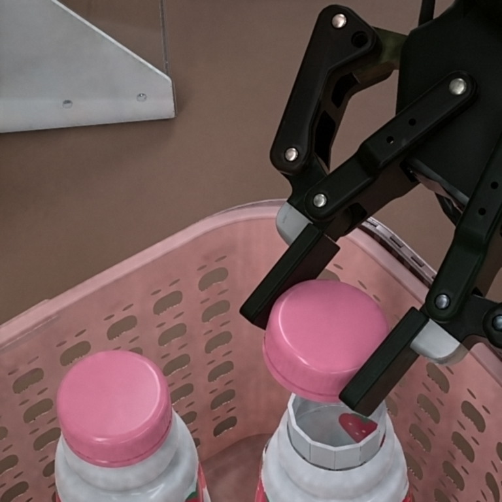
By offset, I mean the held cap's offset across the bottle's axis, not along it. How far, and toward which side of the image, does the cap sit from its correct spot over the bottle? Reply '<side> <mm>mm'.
left 5.8mm

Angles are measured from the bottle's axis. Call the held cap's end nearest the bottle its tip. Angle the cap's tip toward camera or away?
away

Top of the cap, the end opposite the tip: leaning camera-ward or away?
Away

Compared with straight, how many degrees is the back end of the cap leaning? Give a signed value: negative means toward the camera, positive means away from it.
+5.2°

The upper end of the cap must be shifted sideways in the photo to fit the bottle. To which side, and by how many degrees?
Left, 9.2°

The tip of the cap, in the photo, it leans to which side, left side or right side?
left

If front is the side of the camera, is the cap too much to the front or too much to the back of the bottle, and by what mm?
Too much to the back, 1.6 mm.
